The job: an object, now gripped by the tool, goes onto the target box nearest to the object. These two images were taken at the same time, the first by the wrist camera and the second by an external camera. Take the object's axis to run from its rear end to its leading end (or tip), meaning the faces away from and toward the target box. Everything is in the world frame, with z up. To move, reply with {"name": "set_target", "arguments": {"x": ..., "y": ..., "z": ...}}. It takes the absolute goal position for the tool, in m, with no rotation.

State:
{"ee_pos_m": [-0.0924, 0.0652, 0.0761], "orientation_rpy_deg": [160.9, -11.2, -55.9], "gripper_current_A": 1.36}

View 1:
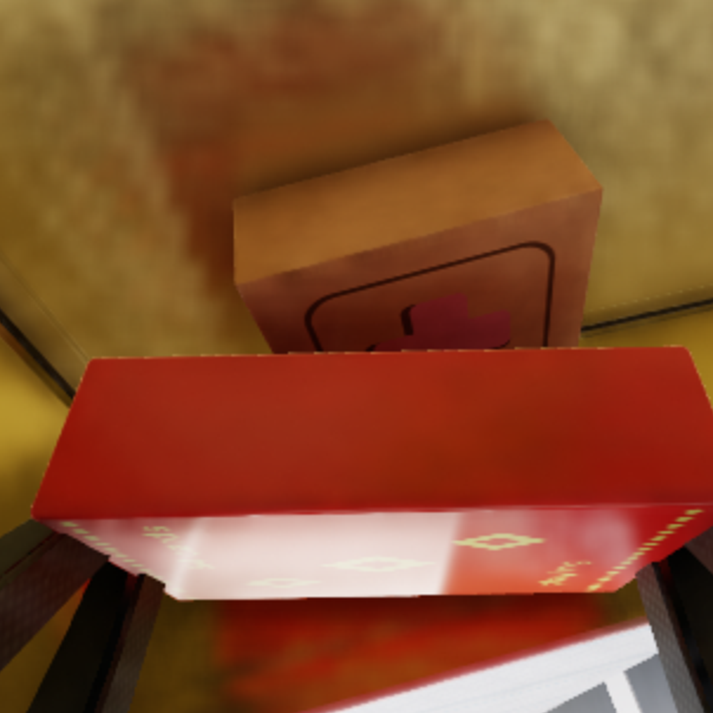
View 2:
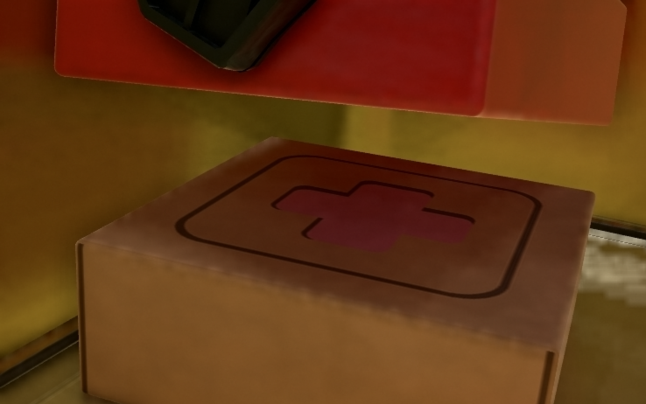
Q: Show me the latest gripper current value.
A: 1.36 A
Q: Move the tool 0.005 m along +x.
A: {"name": "set_target", "arguments": {"x": -0.0874, "y": 0.0652, "z": 0.0761}}
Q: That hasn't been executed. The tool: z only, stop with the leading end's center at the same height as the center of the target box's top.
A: {"name": "set_target", "arguments": {"x": -0.0924, "y": 0.0652, "z": 0.0637}}
